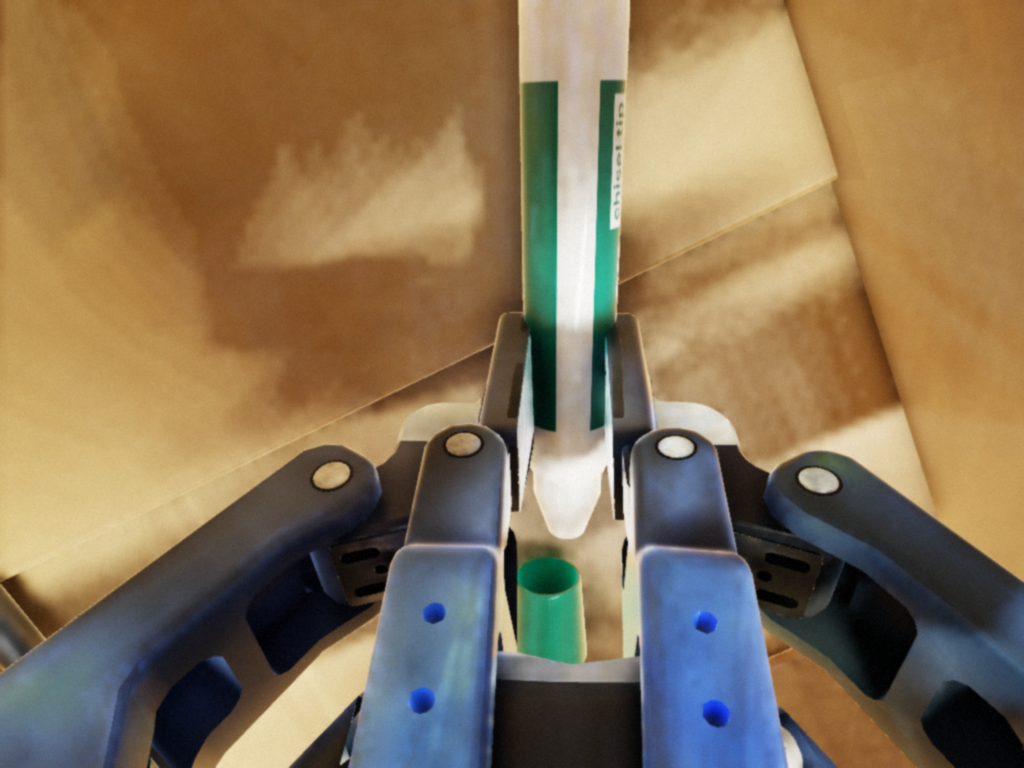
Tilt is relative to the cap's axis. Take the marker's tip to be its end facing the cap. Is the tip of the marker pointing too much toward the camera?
No
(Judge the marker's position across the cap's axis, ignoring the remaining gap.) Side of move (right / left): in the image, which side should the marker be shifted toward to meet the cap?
Left
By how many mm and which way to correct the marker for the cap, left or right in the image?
4.7 mm left
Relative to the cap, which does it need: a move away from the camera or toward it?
away
